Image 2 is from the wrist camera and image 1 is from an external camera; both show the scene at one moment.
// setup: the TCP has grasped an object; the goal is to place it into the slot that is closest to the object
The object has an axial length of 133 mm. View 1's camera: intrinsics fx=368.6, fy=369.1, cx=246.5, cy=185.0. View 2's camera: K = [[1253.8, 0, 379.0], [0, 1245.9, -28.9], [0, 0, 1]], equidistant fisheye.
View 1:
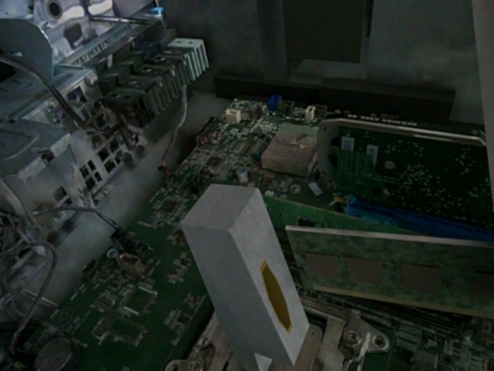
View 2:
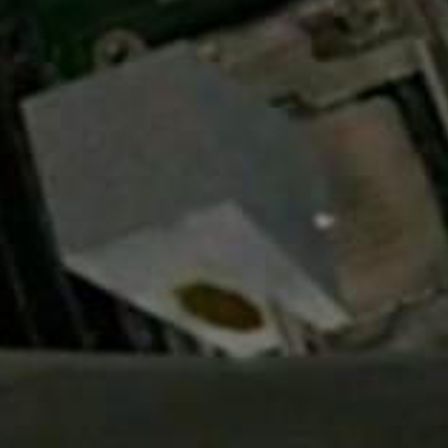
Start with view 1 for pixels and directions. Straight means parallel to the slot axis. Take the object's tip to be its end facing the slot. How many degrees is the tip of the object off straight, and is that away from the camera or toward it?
4.0°, toward the camera

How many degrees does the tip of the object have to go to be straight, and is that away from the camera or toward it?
4.0°, away from the camera

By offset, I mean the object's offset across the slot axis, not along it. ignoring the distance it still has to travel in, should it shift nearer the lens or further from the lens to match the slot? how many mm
further from the lens, 5.3 mm

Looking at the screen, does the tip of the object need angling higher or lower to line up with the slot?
Higher

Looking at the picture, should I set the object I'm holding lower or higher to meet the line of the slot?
lower

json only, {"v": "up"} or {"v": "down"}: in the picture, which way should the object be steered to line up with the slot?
{"v": "down"}

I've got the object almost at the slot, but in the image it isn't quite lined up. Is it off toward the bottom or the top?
top
